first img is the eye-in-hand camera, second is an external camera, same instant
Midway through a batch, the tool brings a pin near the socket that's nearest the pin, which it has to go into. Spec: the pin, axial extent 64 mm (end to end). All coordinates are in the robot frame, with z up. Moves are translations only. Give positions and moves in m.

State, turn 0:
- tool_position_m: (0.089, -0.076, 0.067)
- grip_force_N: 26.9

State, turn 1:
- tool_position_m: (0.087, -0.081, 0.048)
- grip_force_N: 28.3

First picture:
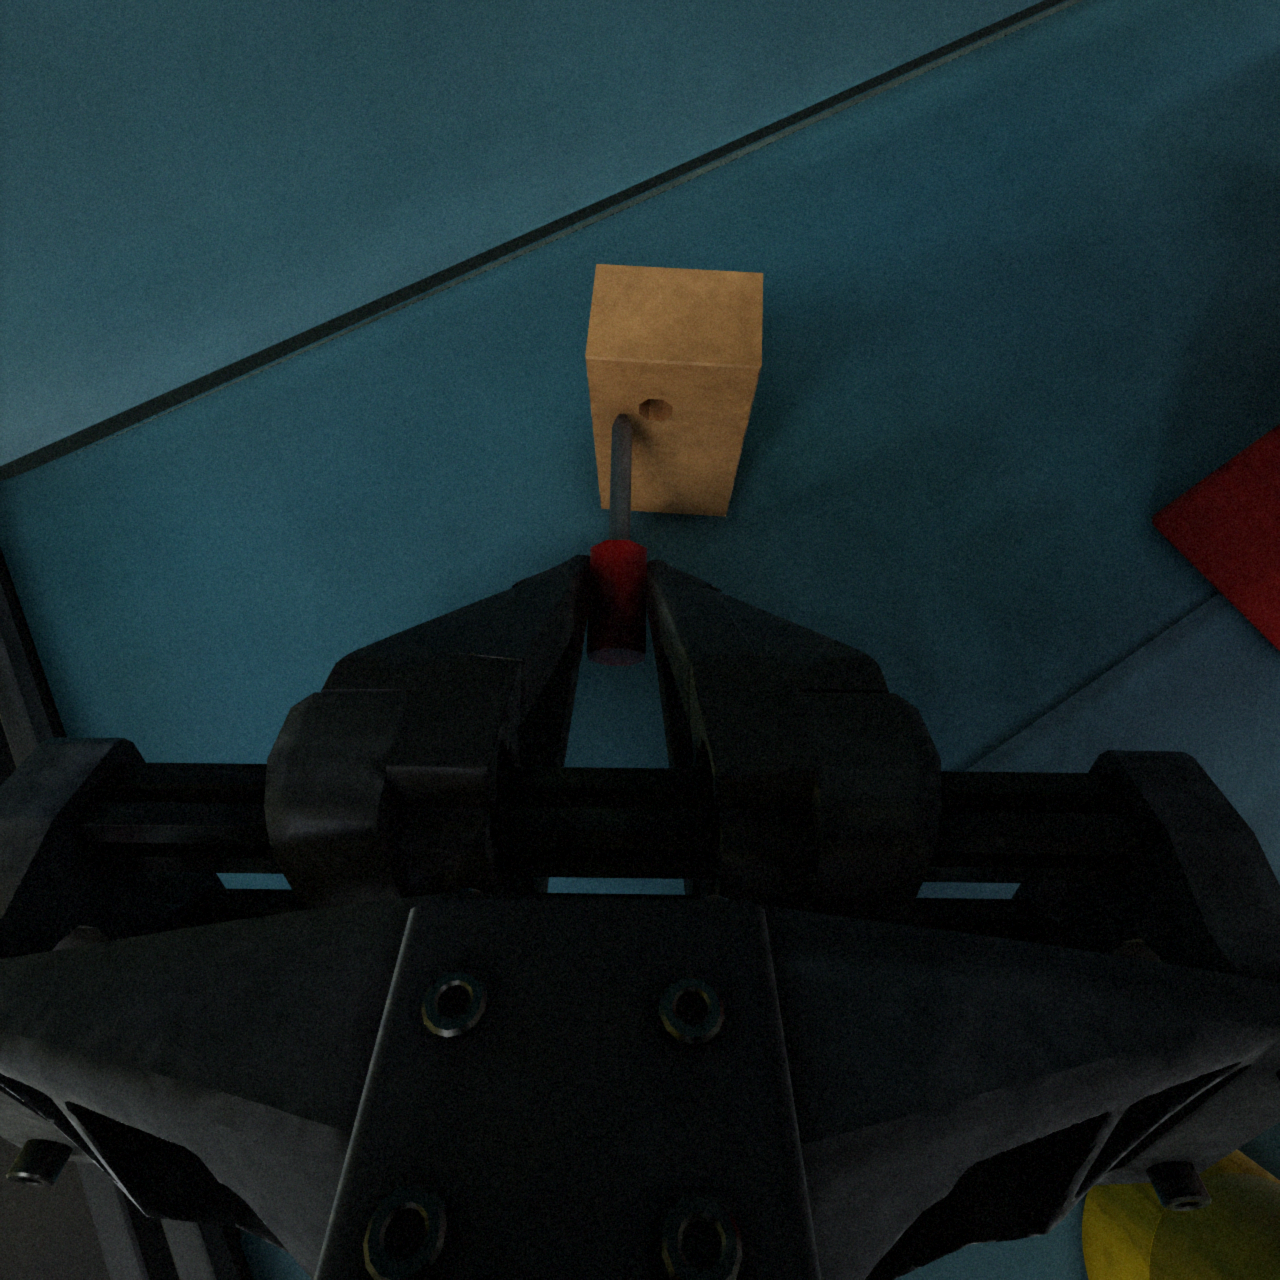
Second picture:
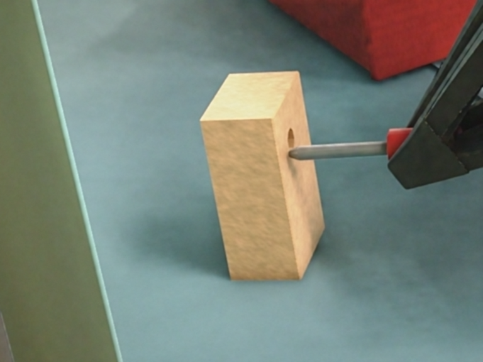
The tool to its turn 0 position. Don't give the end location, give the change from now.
(0.002, 0.005, 0.019)
